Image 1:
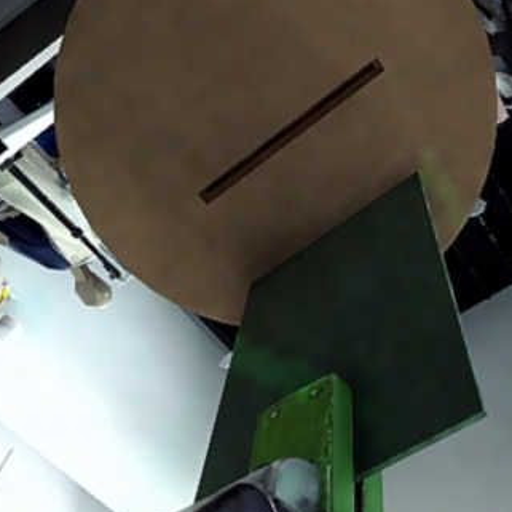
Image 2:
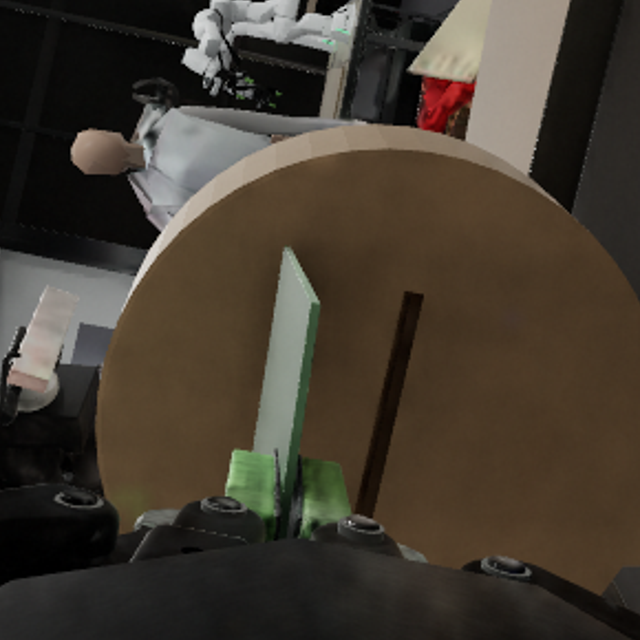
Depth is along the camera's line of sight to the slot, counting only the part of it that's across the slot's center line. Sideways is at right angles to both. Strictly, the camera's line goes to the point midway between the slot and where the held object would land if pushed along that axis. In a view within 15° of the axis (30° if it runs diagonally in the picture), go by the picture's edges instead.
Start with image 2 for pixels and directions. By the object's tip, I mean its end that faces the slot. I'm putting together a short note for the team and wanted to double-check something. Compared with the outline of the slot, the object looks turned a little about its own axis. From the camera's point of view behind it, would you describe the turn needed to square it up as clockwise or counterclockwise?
Clockwise

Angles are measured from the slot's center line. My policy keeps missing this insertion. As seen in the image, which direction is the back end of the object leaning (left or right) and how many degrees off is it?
Right, 3 degrees

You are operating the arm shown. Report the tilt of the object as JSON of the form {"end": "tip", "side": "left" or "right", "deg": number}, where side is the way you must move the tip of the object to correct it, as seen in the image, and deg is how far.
{"end": "tip", "side": "right", "deg": 3}

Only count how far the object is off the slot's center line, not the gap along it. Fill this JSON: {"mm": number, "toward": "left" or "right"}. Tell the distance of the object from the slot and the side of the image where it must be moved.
{"mm": 32.0, "toward": "right"}

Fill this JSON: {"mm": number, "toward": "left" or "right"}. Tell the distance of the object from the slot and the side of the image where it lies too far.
{"mm": 32.0, "toward": "left"}

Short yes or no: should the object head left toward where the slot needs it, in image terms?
No

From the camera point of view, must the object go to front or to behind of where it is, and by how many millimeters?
To behind, 20.8 mm

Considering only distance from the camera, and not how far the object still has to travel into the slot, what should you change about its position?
Move it farther from the camera

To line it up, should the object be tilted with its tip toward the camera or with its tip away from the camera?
Tilt it 14° with its tip toward the camera.

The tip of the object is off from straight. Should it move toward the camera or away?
toward

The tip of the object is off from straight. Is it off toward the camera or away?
away
